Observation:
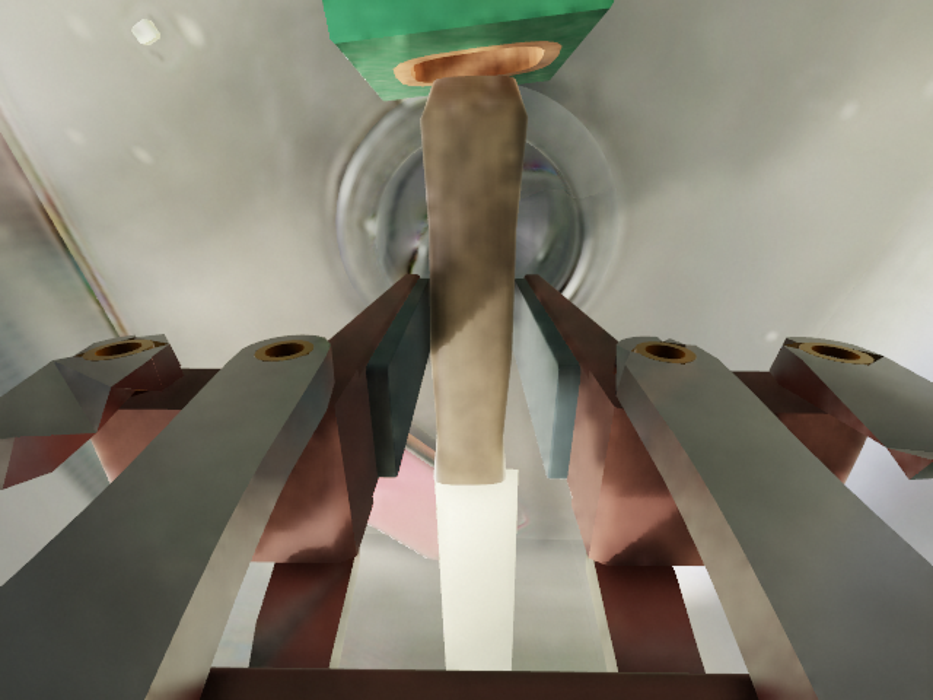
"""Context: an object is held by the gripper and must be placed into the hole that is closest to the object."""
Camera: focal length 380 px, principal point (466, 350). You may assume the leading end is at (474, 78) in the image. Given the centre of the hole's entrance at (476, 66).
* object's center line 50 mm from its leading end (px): (472, 298)
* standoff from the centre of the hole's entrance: 0.0015 m
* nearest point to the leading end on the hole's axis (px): (476, 75)

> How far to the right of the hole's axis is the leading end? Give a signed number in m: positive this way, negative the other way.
-0.0005

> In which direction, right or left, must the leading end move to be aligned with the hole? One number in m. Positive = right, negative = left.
+0.0005
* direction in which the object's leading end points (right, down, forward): [0.01, -0.94, -0.34]

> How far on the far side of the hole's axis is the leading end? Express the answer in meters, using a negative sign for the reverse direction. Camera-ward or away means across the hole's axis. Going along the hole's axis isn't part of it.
+0.0029

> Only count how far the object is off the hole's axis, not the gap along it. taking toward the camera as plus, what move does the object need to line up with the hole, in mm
+2.9 mm

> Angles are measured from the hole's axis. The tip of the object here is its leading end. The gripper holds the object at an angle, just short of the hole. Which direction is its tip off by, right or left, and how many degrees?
Right, 6 degrees

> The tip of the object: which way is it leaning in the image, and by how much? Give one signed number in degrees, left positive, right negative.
-6°

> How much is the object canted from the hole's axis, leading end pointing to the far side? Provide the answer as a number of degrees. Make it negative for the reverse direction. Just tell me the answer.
+4

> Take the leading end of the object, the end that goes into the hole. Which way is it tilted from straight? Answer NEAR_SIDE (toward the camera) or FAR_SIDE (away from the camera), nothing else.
FAR_SIDE
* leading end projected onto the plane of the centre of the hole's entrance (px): (474, 70)
